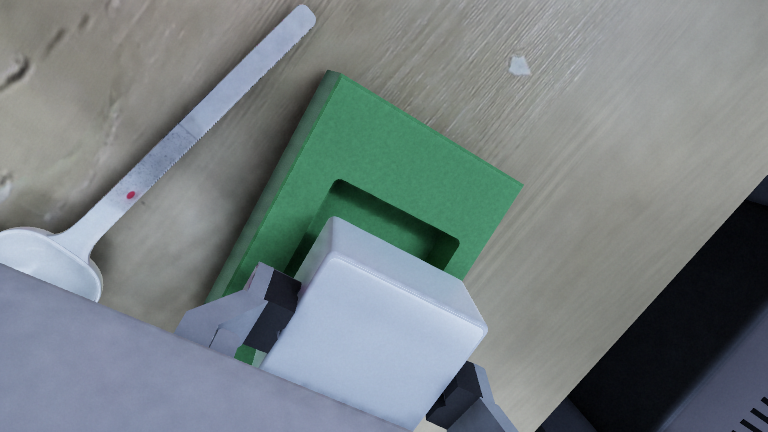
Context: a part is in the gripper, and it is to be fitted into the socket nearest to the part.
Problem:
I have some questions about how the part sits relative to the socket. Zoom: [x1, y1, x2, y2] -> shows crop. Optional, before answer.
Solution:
[120, 12, 540, 432]
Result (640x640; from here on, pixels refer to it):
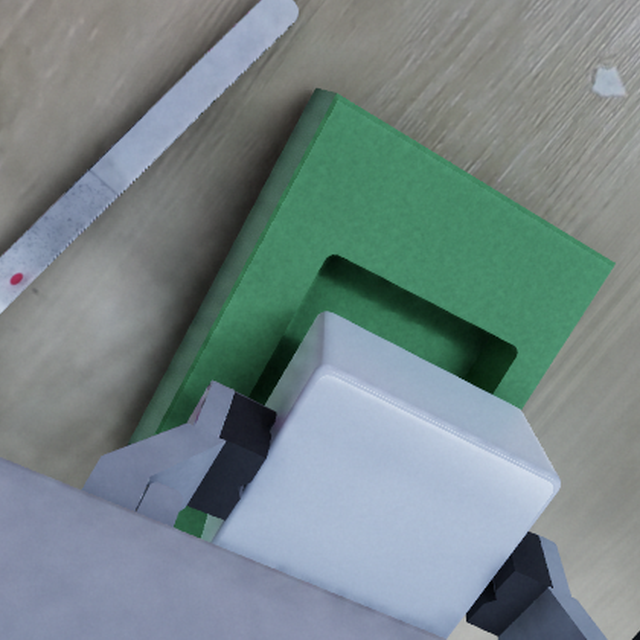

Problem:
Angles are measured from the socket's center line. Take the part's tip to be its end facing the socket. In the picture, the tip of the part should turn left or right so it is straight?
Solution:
left

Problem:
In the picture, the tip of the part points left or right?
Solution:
right

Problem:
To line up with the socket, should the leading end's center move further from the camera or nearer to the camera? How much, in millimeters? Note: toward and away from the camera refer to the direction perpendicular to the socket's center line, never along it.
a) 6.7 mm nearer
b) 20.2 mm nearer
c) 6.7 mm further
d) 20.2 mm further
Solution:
a

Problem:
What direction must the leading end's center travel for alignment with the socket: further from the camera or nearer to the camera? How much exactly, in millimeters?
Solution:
6.7 mm nearer

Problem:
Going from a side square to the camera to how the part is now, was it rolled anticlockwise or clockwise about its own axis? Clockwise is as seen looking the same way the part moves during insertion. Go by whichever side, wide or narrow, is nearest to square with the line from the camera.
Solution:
clockwise

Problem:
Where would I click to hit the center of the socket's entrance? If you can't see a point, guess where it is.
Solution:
x=374, y=398

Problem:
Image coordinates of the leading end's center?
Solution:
x=368, y=454

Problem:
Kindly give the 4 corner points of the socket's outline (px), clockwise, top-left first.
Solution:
x=330, y=250, x=521, y=349, x=411, y=522, x=218, y=451

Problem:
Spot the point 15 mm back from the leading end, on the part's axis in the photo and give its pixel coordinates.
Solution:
x=372, y=491

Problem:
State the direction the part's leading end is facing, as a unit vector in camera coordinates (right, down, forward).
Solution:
[-0.10, -0.35, 0.93]

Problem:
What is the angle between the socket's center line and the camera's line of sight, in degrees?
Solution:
29

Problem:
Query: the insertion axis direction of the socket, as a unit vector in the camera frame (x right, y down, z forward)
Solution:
[-0.23, -0.33, 0.92]

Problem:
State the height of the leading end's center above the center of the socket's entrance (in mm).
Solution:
12.4

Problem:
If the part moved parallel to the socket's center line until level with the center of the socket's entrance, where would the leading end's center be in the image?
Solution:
x=359, y=429

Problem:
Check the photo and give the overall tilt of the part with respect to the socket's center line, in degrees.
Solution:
8
